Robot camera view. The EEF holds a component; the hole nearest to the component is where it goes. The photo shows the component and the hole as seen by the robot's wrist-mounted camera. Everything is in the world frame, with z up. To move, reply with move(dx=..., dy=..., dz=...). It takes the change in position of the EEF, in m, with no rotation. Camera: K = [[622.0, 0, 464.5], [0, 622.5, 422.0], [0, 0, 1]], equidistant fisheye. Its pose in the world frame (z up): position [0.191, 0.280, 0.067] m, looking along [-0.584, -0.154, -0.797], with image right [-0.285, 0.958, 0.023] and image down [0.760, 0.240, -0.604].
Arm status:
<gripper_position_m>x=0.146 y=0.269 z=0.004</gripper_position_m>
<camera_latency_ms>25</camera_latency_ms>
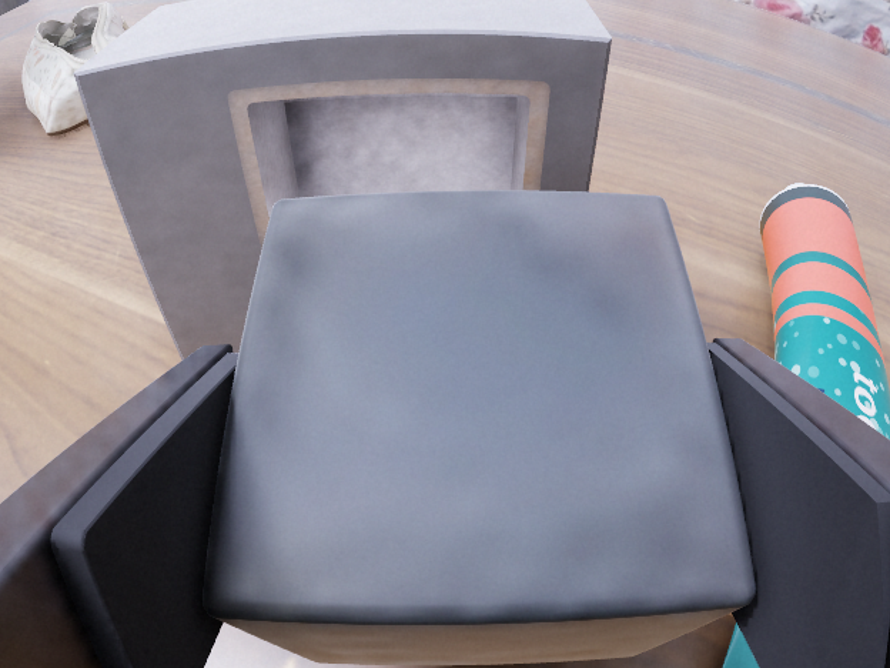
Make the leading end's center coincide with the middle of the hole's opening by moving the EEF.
move(dx=-0.032, dy=-0.027, dz=-0.005)
